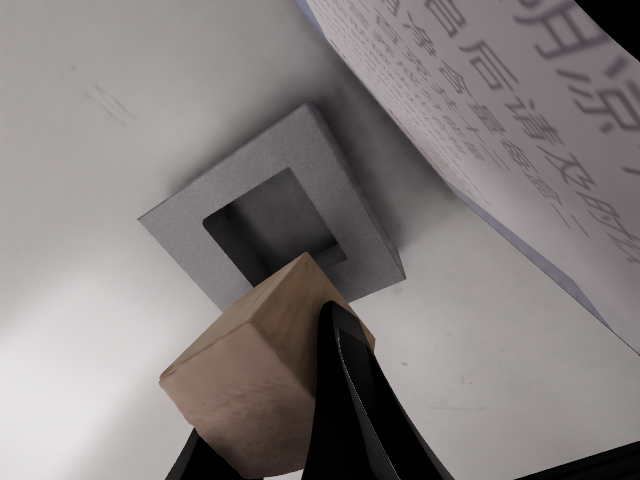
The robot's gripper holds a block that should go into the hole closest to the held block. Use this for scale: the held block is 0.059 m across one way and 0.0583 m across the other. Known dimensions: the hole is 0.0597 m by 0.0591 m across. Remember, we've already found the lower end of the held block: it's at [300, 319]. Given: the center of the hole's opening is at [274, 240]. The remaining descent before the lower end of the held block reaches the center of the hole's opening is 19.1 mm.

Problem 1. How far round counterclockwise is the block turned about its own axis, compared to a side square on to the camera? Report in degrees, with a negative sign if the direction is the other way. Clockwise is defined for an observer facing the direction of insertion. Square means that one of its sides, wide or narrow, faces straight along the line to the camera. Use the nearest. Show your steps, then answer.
Across its leading end, its midline runs from [266, 278] to [332, 359]
Square to the camera, that would run from [254, 293] to [347, 347]
So it's rolled about 25° clockwise
=> -25
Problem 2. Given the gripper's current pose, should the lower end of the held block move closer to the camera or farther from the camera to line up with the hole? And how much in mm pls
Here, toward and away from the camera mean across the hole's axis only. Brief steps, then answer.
Leading end at [300, 319], hole at [274, 240]
Gap along the axis ≈ 19.1 mm
Pushed straight in, it lands at [305, 297]
Its miss has a component of 45.1 px farther from the camera
Scale that way ≈ 1.44 px/mm
Offset = 45.1 / 1.44 = 31.3 mm
=> closer, 31.3 mm
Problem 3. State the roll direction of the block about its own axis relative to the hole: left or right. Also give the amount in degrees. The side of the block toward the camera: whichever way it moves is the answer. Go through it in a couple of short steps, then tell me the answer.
Across its leading end, its midline runs from [266, 278] to [332, 359]
Matched to the hole, that would run from [272, 275] to [326, 361]
So it's rolled about 9° left
=> left, 9°
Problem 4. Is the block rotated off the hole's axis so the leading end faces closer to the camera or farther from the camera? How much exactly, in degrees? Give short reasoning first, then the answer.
If it were straight, the block would be seen about 43° from end-on
It's seen about 39° from end-on
Its back end leans 43 - 39 = 4° closer to the camera, so its leading end points farther from the camera
=> farther, 4°
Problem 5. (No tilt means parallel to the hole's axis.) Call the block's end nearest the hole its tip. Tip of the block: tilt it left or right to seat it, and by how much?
Left by 11°
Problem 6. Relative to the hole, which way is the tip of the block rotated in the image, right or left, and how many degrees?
Right, 11 degrees
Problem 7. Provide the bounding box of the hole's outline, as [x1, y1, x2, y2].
[199, 165, 348, 298]
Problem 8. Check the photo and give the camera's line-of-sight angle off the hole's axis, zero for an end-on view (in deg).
30°
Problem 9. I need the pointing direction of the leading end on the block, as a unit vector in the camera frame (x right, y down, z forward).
[0.26, -0.32, 0.91]
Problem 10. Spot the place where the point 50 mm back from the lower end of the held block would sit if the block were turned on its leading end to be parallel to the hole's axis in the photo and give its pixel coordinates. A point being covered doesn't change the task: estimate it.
[281, 408]
